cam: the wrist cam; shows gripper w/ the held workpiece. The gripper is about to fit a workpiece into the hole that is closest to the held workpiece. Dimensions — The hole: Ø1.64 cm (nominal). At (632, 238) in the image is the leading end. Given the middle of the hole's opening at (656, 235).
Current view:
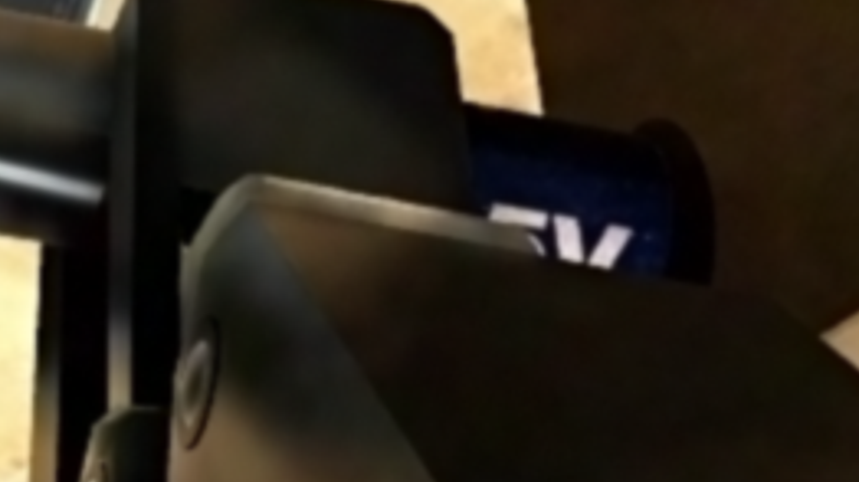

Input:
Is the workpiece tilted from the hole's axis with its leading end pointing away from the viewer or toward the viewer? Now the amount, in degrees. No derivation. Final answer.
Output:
5.7 degrees toward
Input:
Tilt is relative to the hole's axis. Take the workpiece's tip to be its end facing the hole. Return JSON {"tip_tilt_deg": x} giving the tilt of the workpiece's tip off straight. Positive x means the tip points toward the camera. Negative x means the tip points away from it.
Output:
{"tip_tilt_deg": 5.7}
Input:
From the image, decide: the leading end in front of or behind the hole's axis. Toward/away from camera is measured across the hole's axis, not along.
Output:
in front
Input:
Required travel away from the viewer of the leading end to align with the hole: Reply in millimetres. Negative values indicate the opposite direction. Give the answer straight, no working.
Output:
+5.3
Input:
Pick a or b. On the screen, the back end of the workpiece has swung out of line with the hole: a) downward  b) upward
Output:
b
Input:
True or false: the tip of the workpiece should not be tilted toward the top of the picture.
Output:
False
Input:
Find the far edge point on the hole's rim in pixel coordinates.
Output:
(601, 234)
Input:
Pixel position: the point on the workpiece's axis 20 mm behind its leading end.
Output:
(356, 187)
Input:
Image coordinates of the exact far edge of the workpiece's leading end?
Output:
(592, 239)
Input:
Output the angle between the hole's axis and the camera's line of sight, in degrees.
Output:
60.7
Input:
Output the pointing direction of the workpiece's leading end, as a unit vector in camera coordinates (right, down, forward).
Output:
[0.94, 0.22, 0.27]
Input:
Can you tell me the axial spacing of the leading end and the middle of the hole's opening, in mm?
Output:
4.9
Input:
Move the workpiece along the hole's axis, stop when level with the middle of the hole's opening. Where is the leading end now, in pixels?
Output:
(694, 240)
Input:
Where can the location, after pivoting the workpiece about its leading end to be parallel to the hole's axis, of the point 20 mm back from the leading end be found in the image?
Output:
(362, 232)
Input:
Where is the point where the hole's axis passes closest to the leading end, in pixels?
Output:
(595, 233)
